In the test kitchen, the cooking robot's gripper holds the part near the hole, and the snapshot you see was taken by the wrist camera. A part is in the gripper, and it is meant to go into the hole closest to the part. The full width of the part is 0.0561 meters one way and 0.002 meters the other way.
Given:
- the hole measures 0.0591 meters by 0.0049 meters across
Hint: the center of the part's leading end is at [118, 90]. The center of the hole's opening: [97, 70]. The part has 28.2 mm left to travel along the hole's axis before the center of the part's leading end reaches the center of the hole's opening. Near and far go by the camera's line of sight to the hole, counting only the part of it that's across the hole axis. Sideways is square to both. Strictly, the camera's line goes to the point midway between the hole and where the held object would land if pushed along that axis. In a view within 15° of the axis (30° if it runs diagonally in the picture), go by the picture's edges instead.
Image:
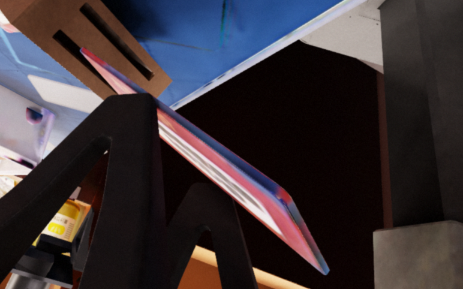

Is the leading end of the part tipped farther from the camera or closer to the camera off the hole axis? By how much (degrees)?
0°
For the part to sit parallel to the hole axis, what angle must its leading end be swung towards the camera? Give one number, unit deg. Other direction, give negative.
0
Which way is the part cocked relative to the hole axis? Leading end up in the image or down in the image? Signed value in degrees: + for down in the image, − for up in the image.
+3
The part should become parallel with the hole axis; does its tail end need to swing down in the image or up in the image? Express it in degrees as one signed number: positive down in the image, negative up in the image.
+3
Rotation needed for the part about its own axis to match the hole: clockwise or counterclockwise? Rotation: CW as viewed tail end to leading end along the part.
Counterclockwise
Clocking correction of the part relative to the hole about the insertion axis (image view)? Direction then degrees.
CCW 5 deg
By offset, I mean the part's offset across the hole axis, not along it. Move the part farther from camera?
Yes
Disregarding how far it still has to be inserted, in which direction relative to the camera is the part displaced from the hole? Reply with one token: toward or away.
toward
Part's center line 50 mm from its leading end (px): [198, 154]
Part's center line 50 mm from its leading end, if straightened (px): [191, 161]
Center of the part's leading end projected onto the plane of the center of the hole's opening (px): [92, 65]
